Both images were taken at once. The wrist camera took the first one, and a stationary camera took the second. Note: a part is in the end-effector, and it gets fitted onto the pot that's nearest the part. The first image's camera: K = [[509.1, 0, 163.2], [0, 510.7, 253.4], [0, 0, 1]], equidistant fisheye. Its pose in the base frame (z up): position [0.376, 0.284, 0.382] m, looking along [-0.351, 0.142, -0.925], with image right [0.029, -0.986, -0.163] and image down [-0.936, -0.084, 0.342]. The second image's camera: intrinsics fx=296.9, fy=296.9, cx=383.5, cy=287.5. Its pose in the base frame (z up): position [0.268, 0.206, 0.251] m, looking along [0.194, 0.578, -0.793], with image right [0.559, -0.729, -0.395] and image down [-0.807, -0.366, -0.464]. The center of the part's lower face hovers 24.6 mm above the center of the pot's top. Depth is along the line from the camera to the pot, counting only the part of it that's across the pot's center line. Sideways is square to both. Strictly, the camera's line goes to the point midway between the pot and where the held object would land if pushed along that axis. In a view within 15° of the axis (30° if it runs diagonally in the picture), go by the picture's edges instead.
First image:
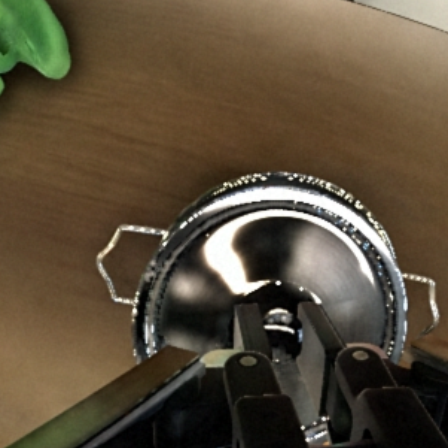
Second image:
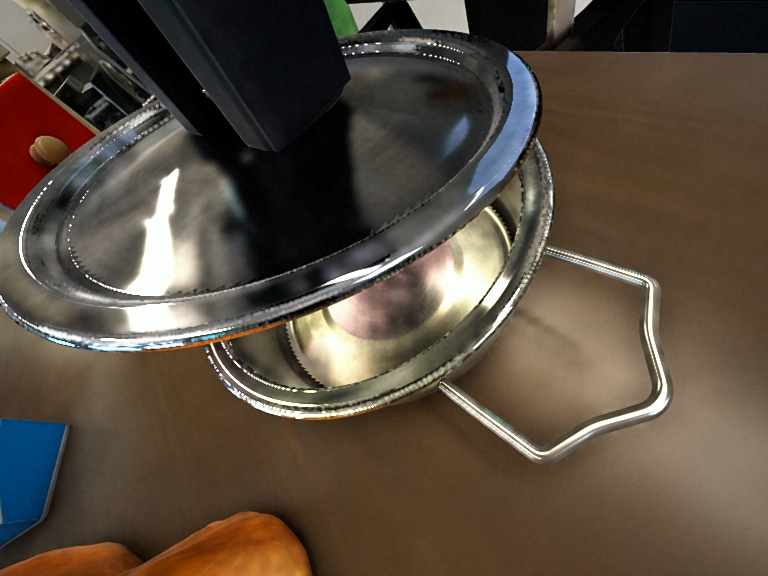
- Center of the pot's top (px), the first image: (275, 299)
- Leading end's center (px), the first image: (273, 329)
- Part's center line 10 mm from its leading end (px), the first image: (278, 337)
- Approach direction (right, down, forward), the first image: [0.16, -0.34, 0.93]
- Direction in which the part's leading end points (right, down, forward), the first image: [0.05, -0.13, 0.99]
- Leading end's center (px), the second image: (276, 136)
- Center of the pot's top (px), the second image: (340, 217)
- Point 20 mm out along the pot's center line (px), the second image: (293, 156)
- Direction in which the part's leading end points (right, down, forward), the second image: [0.18, 0.60, 0.78]
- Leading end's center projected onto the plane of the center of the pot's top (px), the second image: (338, 214)
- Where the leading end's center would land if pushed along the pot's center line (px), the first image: (271, 298)
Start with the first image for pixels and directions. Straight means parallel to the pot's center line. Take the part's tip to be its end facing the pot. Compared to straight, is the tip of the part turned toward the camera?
No
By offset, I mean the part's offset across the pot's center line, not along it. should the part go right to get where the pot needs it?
yes
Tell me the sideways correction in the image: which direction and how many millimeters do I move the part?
Right, 1.3 mm
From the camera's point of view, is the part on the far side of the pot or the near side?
The near side
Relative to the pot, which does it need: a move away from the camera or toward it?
away
